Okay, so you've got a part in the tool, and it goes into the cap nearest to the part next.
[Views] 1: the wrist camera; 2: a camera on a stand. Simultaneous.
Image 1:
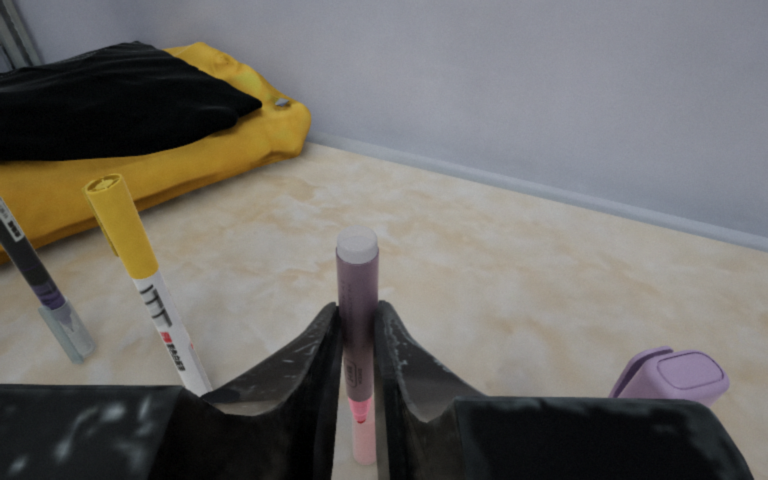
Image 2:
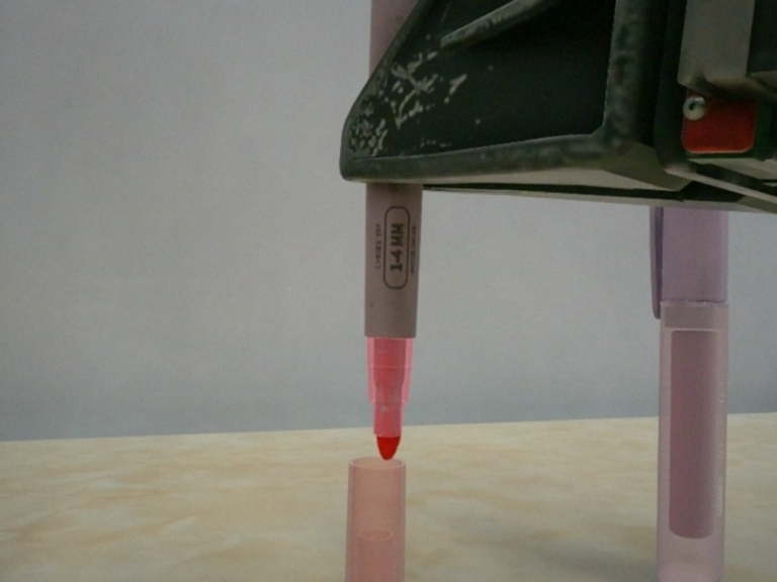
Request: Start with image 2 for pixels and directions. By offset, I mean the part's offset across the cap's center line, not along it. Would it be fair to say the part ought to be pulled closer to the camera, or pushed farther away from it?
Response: pushed
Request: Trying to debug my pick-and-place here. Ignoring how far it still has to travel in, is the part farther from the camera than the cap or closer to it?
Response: Closer
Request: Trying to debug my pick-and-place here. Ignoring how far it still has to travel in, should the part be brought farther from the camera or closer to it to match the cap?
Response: Farther
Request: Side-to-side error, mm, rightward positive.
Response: 2 mm
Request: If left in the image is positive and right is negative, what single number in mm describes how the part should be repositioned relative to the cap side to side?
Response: +2 mm
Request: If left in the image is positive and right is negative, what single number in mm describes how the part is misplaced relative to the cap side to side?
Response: -2 mm
